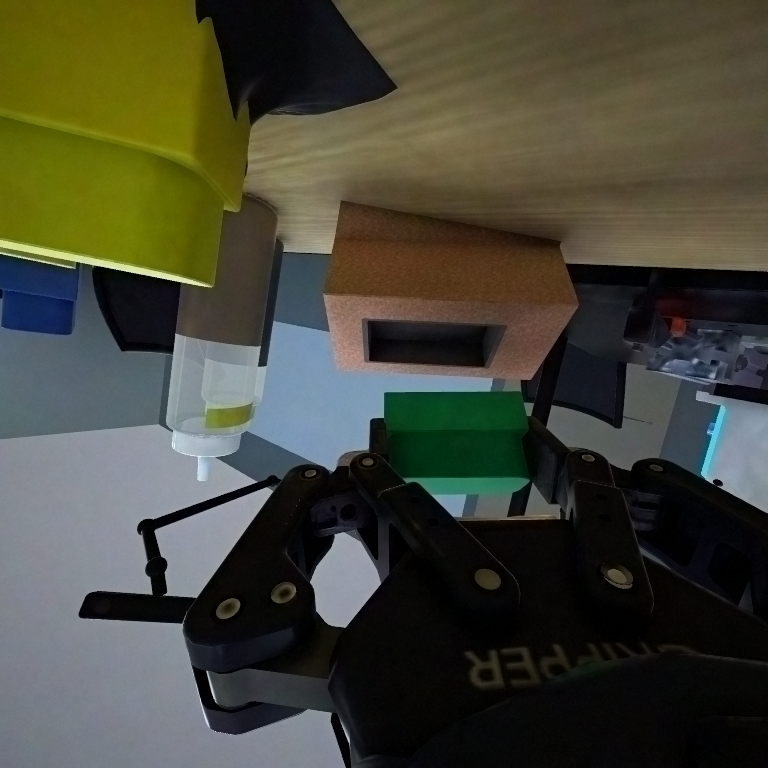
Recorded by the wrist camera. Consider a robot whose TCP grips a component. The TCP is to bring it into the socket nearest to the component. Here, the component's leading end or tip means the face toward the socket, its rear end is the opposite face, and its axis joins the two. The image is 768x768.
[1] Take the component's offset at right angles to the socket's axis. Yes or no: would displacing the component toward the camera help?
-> Yes
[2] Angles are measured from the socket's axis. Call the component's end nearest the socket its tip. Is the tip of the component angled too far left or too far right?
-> Too far left
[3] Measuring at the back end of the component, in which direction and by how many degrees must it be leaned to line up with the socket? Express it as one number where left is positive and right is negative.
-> +3°
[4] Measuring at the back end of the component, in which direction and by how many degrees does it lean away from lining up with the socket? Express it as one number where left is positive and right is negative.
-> -3°
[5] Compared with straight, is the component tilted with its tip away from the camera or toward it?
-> It's tilted with its tip toward the camera.
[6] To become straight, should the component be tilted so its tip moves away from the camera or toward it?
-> It should be tilted so its tip moves away from the camera.
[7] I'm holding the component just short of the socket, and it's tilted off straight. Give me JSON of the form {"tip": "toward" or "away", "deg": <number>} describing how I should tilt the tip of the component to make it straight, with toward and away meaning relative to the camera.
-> {"tip": "away", "deg": 3}
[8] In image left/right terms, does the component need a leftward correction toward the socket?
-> Yes
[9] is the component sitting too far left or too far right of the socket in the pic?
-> too far right
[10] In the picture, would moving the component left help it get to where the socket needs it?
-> Yes
